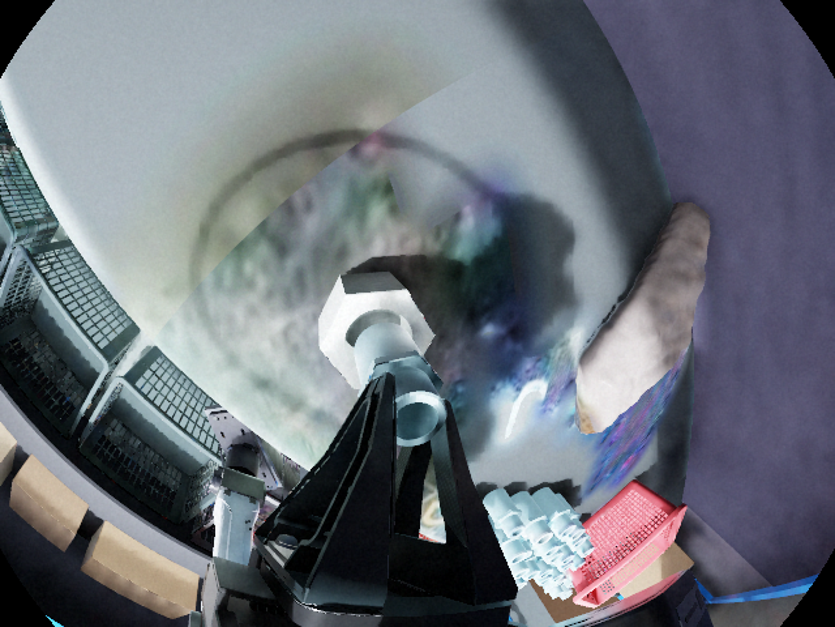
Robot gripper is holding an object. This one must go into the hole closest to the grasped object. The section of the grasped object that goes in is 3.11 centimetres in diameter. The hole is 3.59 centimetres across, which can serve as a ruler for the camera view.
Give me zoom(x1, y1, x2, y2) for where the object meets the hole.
zoom(310, 260, 480, 430)
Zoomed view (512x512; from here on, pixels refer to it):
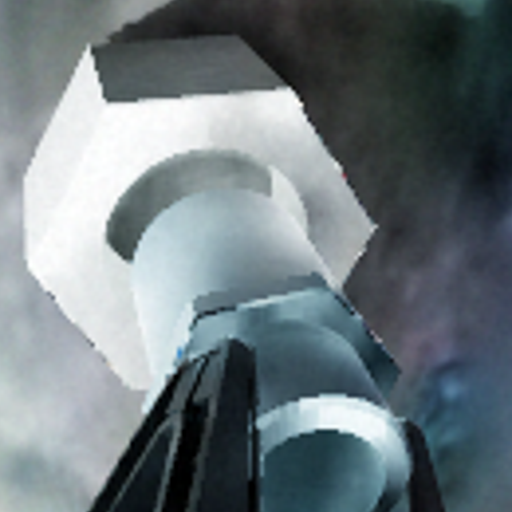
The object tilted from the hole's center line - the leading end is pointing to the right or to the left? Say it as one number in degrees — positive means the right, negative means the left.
1
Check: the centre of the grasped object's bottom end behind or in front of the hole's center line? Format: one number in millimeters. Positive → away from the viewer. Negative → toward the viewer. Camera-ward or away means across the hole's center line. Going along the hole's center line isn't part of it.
4.7
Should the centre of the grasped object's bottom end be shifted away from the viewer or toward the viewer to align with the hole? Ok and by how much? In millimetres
Toward, 4.7 mm
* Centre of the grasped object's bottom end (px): (221, 271)
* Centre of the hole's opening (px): (207, 248)
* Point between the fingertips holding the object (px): (299, 404)
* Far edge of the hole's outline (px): (244, 330)
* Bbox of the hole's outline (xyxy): [102, 148, 308, 340]
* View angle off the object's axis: 28°
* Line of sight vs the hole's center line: 26°
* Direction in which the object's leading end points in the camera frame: [-0.27, -0.33, 0.90]
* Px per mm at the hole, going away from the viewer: 5.3
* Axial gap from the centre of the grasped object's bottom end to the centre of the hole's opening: 1.1 mm
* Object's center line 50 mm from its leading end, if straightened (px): (297, 434)
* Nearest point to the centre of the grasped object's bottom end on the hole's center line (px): (208, 250)
